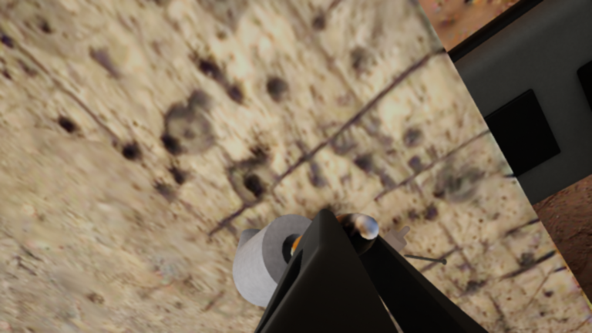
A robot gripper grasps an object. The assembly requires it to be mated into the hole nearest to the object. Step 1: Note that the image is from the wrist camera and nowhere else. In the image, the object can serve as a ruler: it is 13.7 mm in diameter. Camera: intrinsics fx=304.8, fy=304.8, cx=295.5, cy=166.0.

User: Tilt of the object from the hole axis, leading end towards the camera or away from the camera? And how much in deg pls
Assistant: Away, 13.4°
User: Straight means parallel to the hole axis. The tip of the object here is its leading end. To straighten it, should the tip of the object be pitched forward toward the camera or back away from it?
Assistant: The tip should be pitched forward toward the camera.
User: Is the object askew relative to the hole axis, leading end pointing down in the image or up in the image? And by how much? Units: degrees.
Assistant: Up, 2.1°
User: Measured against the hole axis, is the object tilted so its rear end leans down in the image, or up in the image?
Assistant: Down
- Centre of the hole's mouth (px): (298, 251)
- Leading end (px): (307, 252)
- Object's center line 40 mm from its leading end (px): (355, 234)
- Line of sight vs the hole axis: 32.4°
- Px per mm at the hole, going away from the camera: 2.1
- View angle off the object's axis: 20.4°
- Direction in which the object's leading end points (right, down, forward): [-0.30, 0.37, 0.88]
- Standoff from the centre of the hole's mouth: 6 mm
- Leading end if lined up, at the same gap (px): (305, 248)
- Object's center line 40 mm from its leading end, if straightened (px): (376, 216)
